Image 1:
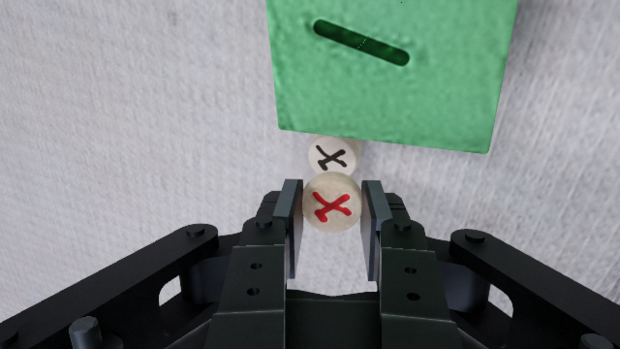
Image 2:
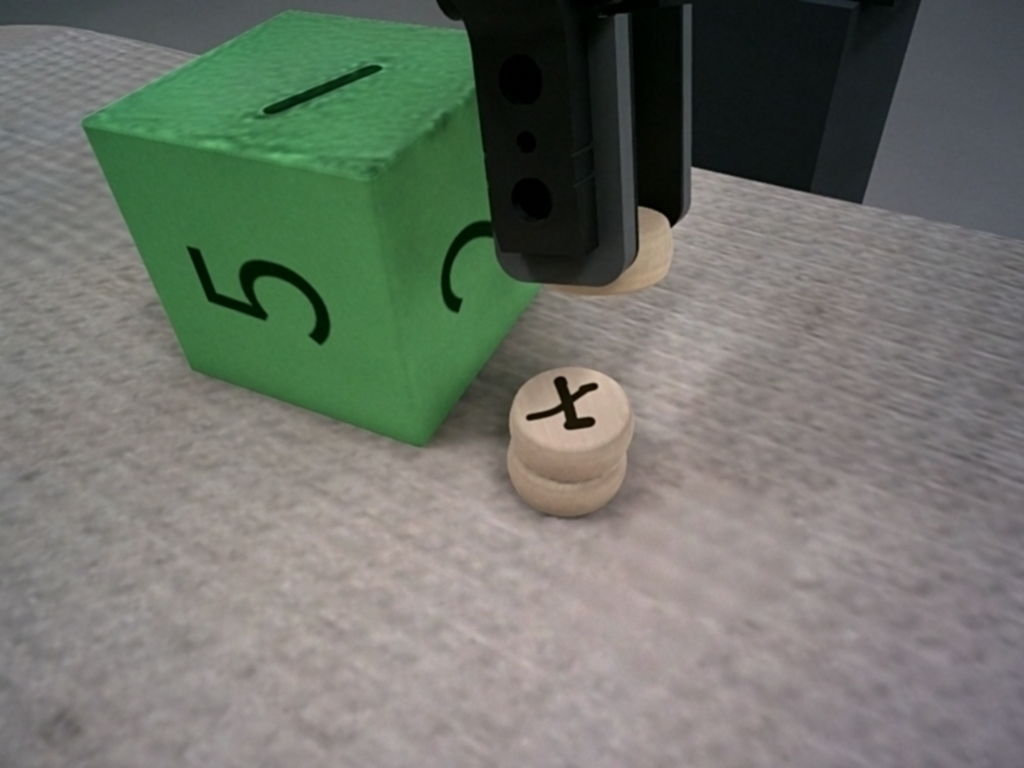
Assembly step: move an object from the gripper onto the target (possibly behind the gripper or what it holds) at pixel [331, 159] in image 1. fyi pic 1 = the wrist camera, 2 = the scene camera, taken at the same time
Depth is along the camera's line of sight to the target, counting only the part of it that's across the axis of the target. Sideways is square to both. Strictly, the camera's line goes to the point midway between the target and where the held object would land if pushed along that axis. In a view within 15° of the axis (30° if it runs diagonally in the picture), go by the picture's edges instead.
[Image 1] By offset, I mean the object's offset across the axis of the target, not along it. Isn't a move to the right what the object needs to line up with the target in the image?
No

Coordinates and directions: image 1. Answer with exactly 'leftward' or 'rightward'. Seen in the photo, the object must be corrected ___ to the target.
leftward

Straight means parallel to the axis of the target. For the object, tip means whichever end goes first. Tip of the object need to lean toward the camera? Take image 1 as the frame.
Yes

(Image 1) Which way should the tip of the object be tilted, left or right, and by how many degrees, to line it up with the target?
Right, 10 degrees

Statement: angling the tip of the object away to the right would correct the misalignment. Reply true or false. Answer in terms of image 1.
true
